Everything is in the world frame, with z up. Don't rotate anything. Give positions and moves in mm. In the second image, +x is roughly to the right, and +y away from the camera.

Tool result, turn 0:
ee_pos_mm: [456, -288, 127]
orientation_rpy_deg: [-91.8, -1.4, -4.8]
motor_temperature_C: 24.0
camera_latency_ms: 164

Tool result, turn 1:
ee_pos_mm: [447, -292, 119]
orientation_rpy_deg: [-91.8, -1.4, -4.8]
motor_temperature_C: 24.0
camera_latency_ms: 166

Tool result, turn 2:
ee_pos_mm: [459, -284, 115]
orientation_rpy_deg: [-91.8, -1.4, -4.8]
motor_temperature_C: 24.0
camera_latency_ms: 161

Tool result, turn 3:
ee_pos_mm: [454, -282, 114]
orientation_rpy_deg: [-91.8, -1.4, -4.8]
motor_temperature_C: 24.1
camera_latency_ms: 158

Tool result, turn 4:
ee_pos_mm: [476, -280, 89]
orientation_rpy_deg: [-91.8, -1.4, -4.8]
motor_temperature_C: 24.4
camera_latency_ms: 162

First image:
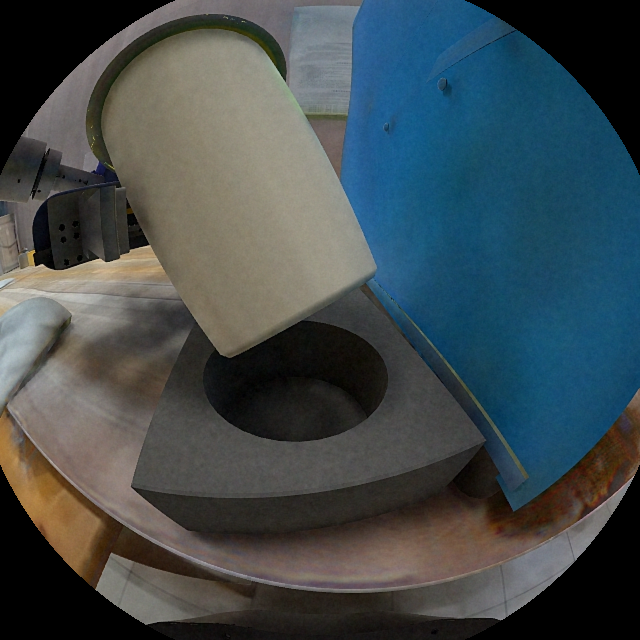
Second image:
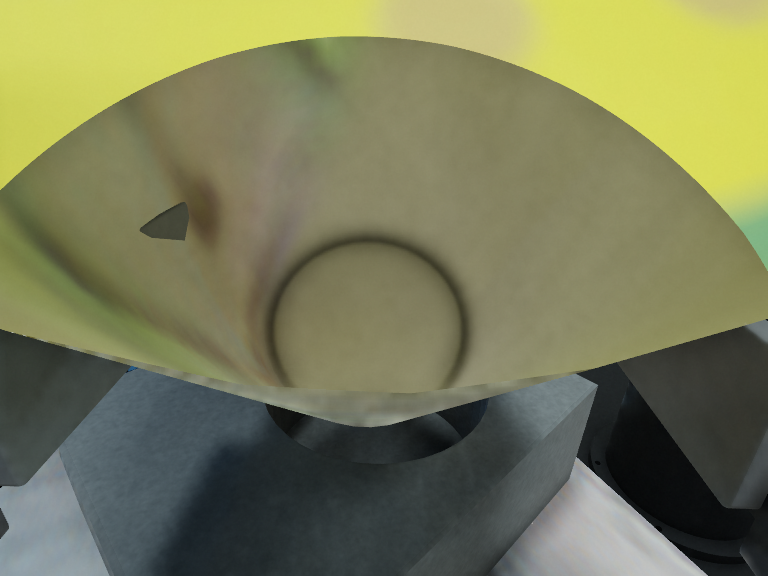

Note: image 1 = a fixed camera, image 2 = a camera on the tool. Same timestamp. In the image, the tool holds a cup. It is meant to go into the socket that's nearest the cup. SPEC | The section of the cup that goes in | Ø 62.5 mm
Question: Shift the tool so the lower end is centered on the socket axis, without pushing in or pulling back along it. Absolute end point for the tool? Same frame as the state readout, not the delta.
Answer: [479, -280, 89]
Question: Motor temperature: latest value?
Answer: 24.4 C
